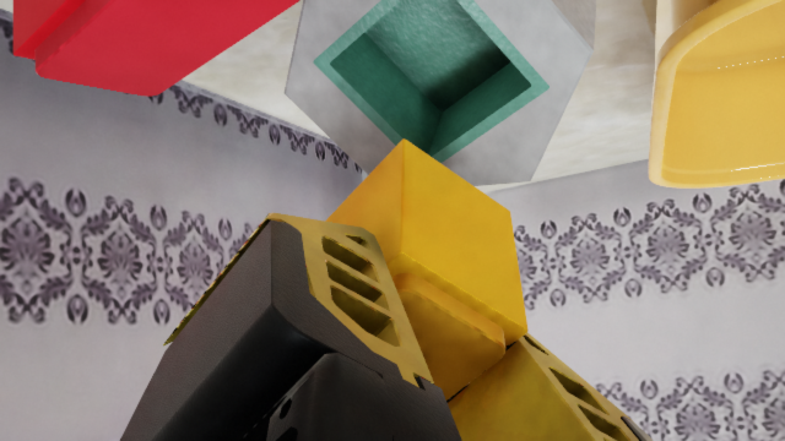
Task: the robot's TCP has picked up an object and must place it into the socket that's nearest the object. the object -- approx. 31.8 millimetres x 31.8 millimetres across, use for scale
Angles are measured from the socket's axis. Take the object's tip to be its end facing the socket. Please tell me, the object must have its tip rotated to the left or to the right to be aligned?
To the right.

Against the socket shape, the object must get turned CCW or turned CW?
CW

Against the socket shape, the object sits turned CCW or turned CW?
CCW

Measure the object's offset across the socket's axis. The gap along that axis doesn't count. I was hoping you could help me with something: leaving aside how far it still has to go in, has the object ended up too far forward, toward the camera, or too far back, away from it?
back

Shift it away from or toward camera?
Toward

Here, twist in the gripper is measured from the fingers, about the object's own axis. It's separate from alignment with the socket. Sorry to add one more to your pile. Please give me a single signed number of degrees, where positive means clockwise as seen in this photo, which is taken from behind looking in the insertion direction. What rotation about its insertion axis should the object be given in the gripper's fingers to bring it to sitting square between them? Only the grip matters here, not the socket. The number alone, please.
-2

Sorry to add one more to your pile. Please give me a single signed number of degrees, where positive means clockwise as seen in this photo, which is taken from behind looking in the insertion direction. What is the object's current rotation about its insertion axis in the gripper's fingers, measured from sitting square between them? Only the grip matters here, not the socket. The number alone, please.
2
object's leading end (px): (414, 219)
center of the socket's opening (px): (428, 74)
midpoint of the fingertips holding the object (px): (416, 287)
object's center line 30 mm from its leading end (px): (413, 309)
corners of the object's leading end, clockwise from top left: (403, 137), (511, 211), (423, 289), (319, 226)
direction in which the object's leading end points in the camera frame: [0.02, -0.61, 0.79]
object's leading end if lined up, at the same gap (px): (404, 134)
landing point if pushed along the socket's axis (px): (435, 154)
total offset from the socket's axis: 23 mm
